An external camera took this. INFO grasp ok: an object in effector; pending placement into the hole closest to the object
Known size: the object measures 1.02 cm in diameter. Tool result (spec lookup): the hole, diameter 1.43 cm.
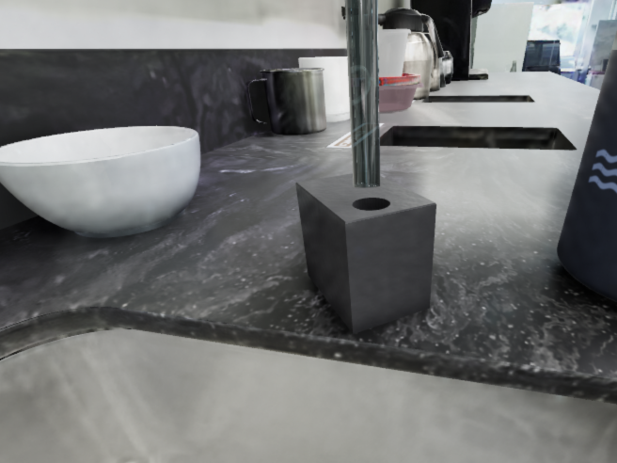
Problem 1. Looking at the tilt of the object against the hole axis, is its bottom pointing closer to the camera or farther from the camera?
closer
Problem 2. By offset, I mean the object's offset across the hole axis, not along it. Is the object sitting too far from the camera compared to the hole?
Yes
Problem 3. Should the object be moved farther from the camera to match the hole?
No
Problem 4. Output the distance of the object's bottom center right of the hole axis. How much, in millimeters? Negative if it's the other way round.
-1
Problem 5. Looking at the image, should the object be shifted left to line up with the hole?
No
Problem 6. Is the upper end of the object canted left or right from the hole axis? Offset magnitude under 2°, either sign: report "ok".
ok
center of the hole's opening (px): (371, 203)
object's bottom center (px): (366, 185)
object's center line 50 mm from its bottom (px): (361, 21)
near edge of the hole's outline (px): (371, 210)
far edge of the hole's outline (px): (370, 197)
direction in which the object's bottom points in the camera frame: [0.02, 0.90, 0.43]
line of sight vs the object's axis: 81°
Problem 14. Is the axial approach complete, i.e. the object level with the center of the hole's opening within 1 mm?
no
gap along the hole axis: 6 mm
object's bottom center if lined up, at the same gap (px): (370, 187)
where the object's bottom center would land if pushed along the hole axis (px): (367, 201)
